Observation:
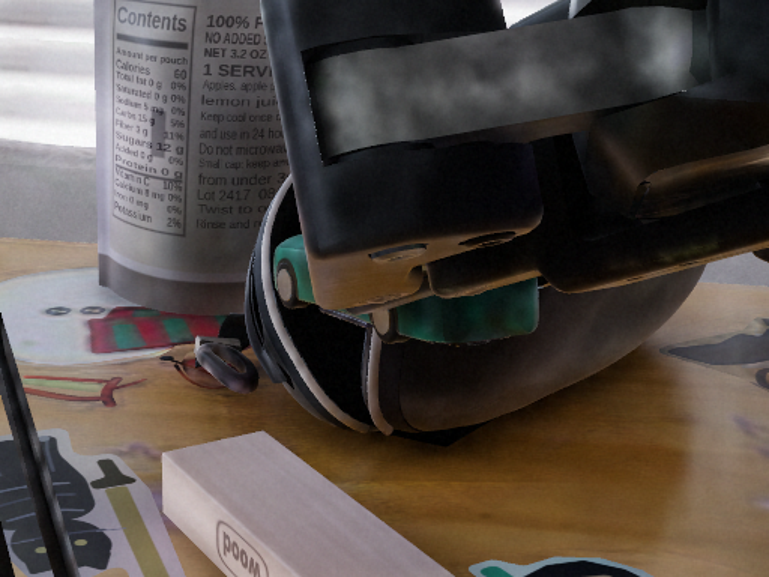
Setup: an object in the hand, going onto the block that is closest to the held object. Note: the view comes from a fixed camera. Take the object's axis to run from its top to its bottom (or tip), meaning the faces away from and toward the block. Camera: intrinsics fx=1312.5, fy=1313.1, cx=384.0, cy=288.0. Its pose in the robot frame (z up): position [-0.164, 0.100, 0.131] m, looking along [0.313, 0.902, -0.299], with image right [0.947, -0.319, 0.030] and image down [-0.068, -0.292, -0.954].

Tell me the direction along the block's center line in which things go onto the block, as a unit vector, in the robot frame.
[0.00, 0.00, -1.00]
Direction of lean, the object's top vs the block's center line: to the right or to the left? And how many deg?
left, 4 deg
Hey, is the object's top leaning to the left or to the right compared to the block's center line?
left
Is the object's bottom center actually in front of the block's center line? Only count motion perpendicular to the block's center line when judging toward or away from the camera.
no
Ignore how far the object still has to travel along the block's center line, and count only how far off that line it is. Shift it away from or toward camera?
Toward
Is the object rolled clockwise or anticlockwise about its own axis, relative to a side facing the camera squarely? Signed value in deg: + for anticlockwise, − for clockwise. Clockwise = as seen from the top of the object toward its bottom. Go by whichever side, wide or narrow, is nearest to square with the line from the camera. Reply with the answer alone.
28
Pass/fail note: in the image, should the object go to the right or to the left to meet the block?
To the left
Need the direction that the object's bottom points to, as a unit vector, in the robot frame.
[0.02, -0.14, -0.99]
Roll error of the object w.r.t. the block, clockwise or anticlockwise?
clockwise
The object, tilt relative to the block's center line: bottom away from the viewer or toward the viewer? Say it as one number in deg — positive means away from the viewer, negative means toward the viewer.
-7
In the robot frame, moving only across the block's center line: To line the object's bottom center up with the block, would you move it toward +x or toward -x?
-x
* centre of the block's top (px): (299, 511)
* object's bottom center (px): (395, 318)
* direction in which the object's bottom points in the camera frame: [0.04, 0.98, 0.18]
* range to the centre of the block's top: 25.6 cm
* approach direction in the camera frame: [-0.03, 0.95, 0.30]
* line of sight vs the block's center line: 63 deg
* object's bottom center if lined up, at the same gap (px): (301, 338)
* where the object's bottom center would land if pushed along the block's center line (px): (389, 484)
